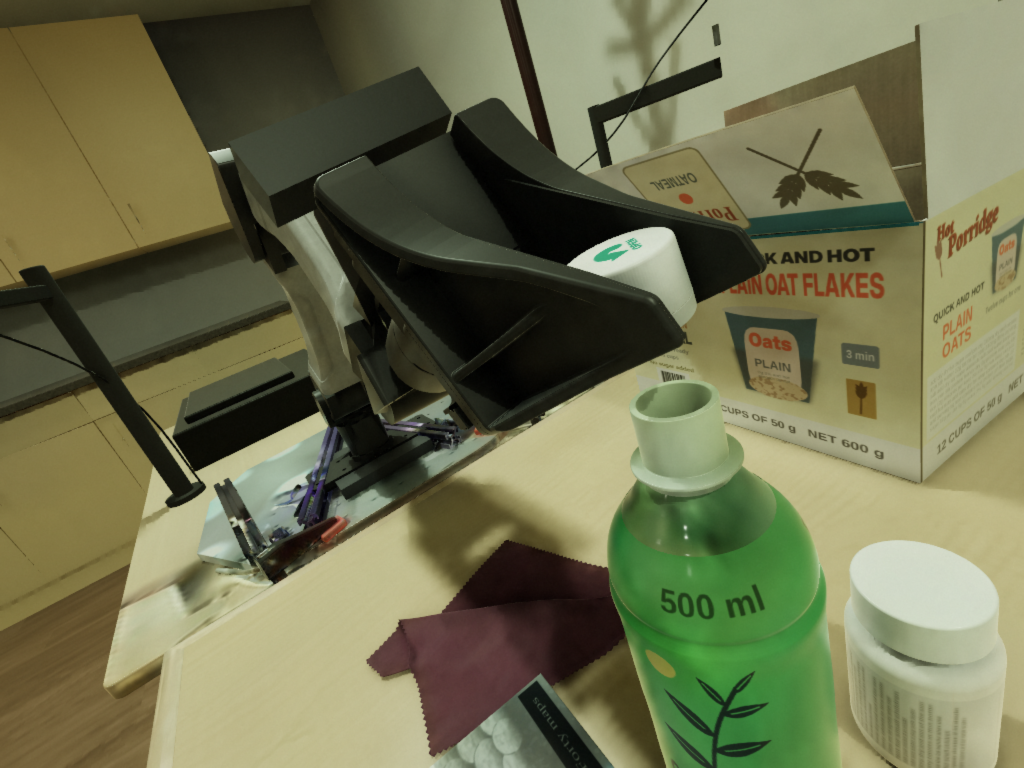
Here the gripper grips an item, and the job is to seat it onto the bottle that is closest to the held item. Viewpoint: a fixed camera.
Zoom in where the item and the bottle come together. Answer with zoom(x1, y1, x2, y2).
zoom(500, 220, 790, 510)
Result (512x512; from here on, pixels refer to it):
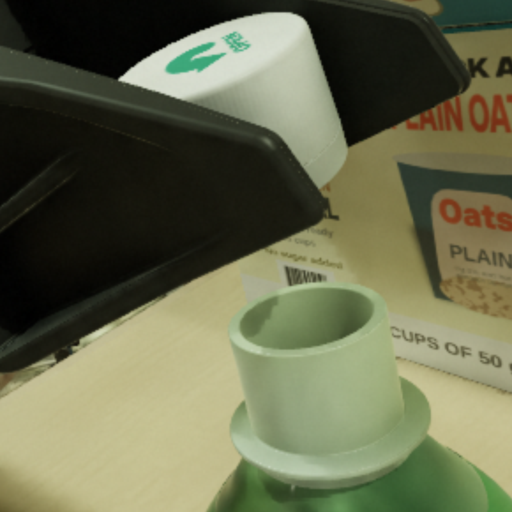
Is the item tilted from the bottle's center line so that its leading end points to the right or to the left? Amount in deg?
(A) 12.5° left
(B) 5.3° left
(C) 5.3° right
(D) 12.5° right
C
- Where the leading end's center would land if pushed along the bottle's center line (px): (275, 320)
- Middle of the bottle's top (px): (304, 315)
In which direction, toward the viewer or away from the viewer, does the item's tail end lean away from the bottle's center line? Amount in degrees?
Toward, 7.3°
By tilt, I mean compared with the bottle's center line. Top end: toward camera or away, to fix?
away
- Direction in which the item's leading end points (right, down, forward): [0.41, 0.80, 0.43]
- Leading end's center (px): (243, 178)
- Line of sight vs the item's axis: 65.4°
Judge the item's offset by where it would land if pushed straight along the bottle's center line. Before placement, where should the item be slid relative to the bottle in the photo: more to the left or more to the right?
It should be slid more to the right.
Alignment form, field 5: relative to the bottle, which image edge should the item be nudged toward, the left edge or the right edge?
Right edge
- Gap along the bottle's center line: 2.54 cm
